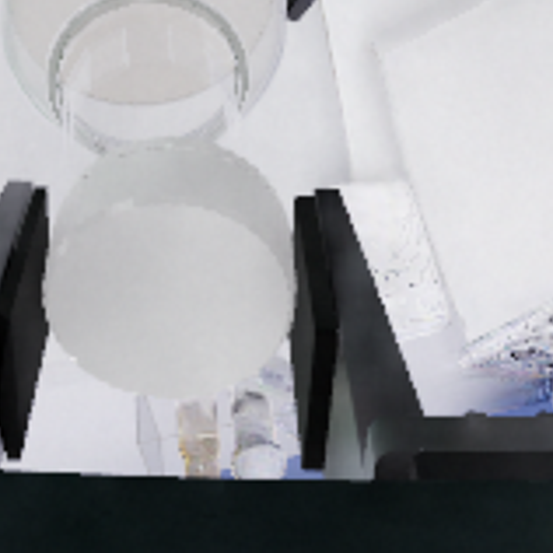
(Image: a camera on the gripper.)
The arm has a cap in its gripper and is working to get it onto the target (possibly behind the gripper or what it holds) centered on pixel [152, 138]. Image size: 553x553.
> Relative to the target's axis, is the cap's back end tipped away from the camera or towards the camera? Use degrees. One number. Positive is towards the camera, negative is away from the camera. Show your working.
Leading end at (172, 239)
10 mm back along its center line: (170, 274)
If it were straight, that would be at (175, 278)
The difference has a component of 3.5 px towards the camera
At about 5.02 px/mm, that's 3.5 / 5.02 = 0.7 mm
Its back end leans asin(0.7 / 10) = 4° that way, so its leading end points away from the camera
So: 4
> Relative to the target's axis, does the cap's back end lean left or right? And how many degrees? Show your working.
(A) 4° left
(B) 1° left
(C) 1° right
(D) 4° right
Leading end at (172, 239)
10 mm back along its center line: (170, 274)
If it were straight, that would be at (175, 278)
The difference has a component of 4.7 px left
At about 6.43 px/mm, that's 4.7 / 6.43 = 0.7 mm
Its back end leans asin(0.7 / 10) = 4° that way, so its leading end points right
So: A
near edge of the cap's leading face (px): (165, 135)
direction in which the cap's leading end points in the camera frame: [0.05, -0.54, 0.84]
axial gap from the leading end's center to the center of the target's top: 30.9 mm
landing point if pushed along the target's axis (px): (163, 138)
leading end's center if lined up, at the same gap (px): (159, 239)
